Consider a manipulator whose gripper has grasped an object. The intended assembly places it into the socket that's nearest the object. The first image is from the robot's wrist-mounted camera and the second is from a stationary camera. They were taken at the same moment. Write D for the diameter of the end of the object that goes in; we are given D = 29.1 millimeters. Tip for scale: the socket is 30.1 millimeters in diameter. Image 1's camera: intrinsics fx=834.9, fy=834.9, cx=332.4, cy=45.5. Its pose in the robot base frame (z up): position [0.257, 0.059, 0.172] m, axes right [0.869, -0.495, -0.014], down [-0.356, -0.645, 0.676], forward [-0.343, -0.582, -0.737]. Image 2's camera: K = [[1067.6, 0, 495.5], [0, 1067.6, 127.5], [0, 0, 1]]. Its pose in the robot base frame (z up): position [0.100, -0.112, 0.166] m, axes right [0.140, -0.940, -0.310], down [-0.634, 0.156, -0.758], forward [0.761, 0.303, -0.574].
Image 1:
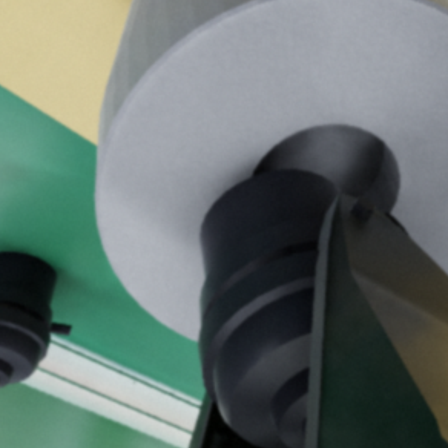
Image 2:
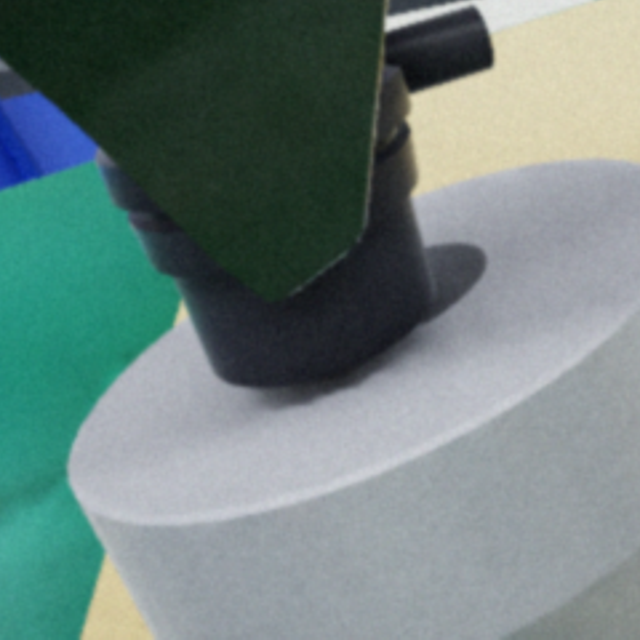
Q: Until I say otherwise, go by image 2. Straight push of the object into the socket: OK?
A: Not yet. Swing the object's rear end 6 deg left and 5 deg away from the camera, pivoting on its leading end. Move the object 7.5 mm right and 8.1 mm away from the camera. Then guide it straight in.
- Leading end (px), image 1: (275, 228)
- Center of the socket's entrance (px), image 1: (324, 192)
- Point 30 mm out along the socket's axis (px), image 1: (364, 300)
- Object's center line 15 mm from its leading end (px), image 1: (293, 288)
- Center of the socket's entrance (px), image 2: (380, 299)
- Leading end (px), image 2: (323, 321)
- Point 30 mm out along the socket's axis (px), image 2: (287, 92)
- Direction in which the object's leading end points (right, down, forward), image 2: [0.25, 0.92, 0.30]
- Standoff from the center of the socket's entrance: 3.5 mm
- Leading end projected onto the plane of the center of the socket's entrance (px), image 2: (335, 345)
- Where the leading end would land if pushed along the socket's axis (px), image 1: (272, 216)
